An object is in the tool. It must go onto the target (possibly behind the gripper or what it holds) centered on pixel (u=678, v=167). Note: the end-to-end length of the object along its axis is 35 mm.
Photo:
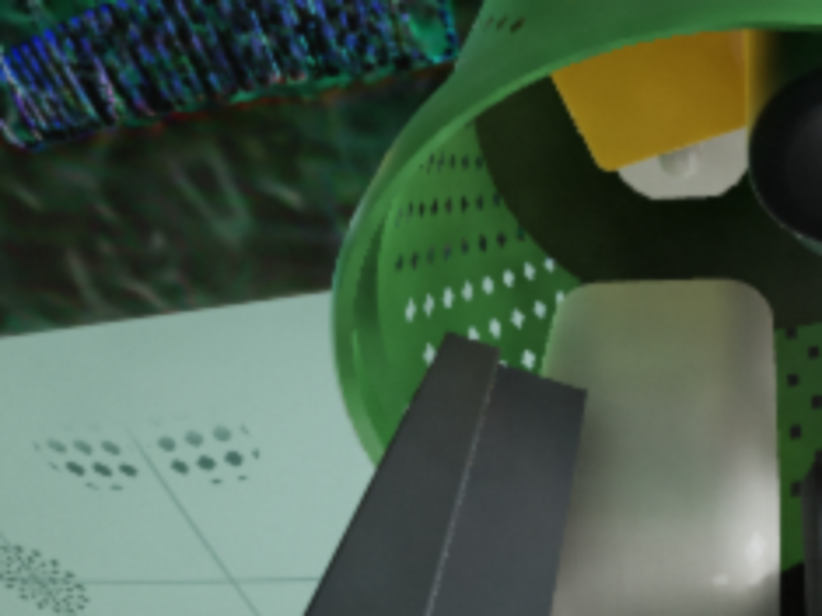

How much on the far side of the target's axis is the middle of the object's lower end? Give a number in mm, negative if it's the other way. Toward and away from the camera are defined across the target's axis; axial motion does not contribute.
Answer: -8
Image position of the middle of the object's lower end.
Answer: [666, 363]
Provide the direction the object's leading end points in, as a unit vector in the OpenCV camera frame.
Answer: [0.11, -0.55, 0.83]
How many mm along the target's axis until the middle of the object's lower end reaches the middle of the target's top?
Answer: 48 mm
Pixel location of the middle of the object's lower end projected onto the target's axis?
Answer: [659, 418]
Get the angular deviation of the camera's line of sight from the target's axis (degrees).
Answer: 33
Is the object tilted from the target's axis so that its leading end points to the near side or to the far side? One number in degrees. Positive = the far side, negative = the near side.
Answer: +5
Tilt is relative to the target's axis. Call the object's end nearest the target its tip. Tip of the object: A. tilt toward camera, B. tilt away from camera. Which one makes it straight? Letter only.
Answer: A
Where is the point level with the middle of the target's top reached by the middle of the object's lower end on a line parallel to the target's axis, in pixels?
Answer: [683, 117]
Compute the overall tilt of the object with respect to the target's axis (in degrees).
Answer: 5
